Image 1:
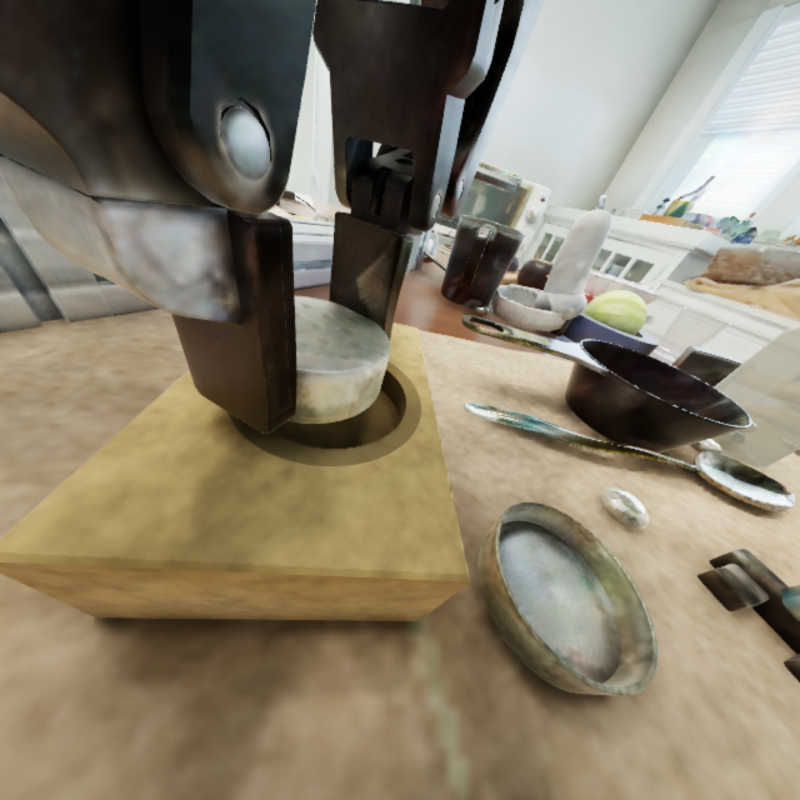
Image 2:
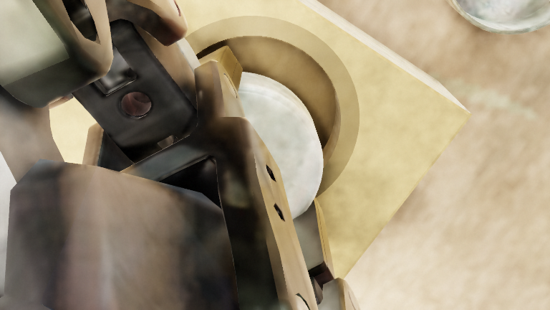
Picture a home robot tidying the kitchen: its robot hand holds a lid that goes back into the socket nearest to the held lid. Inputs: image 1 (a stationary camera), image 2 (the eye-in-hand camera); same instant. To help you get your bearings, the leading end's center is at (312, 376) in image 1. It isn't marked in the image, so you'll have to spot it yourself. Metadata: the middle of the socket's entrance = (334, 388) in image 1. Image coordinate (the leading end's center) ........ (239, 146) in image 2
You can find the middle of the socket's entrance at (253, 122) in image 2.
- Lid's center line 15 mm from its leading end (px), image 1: (315, 329)
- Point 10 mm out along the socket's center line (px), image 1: (337, 361)
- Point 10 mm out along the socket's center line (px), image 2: (254, 136)
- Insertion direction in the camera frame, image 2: [-0.05, -0.38, 0.92]
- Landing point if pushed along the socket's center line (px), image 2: (239, 141)
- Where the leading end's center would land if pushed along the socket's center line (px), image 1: (312, 384)

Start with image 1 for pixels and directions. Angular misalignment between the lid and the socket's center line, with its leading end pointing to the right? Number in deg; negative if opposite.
-1

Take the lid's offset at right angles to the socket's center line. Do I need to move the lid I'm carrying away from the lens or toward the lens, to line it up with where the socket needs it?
I need to move it toward the lens.

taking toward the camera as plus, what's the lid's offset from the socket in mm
-1 mm
